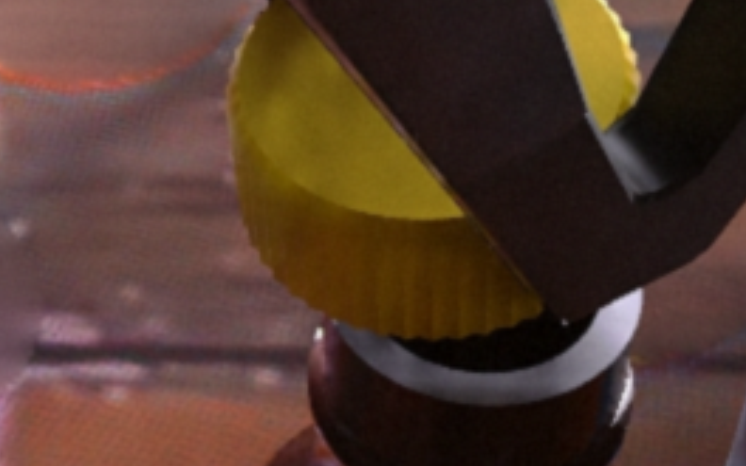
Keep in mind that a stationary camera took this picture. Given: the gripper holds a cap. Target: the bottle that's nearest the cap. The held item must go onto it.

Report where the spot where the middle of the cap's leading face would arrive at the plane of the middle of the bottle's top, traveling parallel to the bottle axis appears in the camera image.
(427, 218)
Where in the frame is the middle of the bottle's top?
(479, 279)
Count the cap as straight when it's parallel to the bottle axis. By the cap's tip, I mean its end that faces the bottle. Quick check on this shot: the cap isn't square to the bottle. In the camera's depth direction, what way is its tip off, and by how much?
Away from the camera, 4.3°
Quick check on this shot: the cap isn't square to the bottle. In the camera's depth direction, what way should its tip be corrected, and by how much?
Toward the camera, 4.3°
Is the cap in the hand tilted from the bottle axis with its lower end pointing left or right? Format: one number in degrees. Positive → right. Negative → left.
3.9
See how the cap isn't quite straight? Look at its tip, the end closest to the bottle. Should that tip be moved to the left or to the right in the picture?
Left
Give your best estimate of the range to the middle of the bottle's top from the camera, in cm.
17.1 cm
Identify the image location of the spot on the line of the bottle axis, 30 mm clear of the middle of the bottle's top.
(512, 6)
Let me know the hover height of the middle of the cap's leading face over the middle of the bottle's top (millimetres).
4.4 mm
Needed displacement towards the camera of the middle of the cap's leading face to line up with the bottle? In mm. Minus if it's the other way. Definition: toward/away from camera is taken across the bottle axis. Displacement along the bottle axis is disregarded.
6.1
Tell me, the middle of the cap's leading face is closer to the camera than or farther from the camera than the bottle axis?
farther
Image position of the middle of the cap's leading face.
(430, 182)
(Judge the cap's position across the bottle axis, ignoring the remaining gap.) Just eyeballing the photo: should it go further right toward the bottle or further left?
It should go further right.
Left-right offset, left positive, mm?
4.6 mm
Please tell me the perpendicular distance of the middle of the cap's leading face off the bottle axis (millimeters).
7.6 mm
